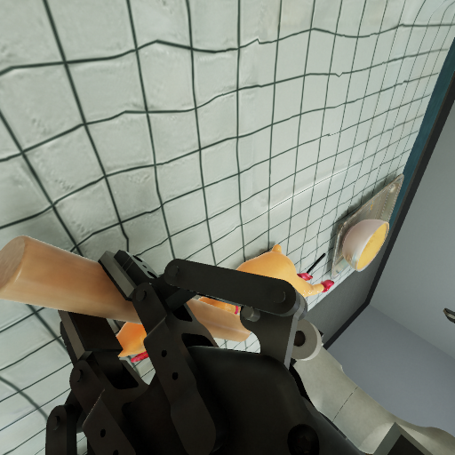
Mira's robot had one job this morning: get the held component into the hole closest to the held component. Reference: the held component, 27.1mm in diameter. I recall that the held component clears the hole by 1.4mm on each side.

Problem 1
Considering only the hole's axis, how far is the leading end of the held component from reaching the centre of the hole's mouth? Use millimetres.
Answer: Unclear from this far: about 204 to 259 mm. A closer look would settle it.
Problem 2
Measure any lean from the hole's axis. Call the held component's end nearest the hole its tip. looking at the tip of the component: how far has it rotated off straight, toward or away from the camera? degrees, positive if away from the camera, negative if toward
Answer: +3°
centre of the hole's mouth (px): (297, 337)
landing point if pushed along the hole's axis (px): (299, 345)
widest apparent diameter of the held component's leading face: 25 px
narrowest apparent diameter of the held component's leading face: 22 px
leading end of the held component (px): (240, 329)
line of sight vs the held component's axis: 25°
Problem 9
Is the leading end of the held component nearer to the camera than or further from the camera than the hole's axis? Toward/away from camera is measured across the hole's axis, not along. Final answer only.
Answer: nearer
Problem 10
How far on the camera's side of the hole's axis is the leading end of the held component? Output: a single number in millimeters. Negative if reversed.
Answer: 6.7
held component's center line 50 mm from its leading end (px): (219, 323)
